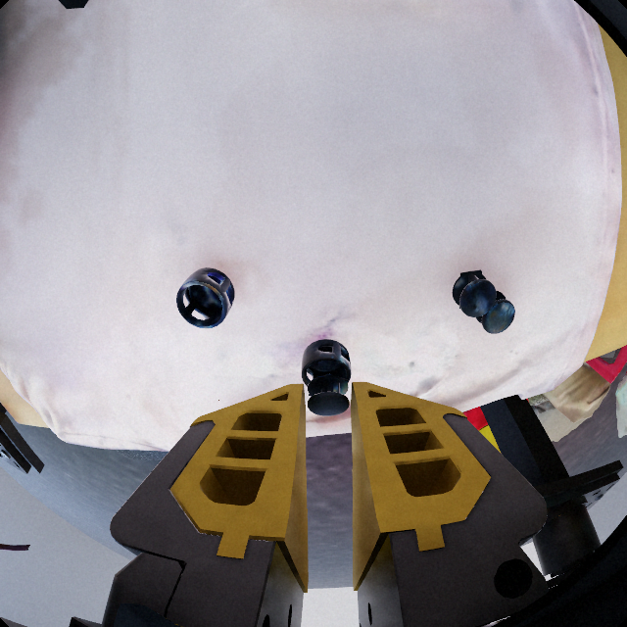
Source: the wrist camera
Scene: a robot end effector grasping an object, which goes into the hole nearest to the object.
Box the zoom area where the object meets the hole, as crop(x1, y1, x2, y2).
crop(290, 330, 390, 430)
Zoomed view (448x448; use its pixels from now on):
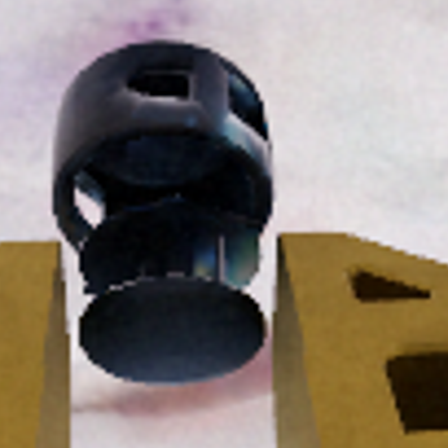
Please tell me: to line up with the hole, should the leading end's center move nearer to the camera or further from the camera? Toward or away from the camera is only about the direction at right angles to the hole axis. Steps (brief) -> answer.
Leading end at [170, 252], hole at [163, 209]
Gap along the axis ≈ 1.9 mm
Pushed straight in, it lands at [169, 235]
Its miss has a component of 25.7 px further from the camera
Scale that way ≈ 9.92 px/mm
Offset = 25.7 / 9.92 = 2.6 mm
Answer: Nearer
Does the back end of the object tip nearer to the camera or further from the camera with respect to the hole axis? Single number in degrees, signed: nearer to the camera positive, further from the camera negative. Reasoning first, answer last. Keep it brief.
If it were straight, the object would be seen about 45° from end-on
It's seen about 56° from end-on
Its back end leans 56 - 45 = 11° further from the camera, so its leading end points nearer to the camera
Answer: -11
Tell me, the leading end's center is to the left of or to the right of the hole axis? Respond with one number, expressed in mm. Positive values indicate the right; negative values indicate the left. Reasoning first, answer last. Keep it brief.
Leading end at [170, 252], hole at [163, 209]
Gap along the axis ≈ 1.9 mm
Pushed straight in, it lands at [169, 235]
Its miss has a component of 6.0 px to the right
Scale that way ≈ 13.8 px/mm
Offset = 6.0 / 13.8 = 0.4 mm
Answer: 0.4
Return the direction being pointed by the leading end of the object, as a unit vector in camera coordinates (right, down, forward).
[0.01, -0.67, 0.74]
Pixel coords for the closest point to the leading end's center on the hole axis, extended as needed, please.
[163, 227]
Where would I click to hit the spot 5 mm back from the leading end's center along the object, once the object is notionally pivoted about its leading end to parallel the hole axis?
[171, 303]
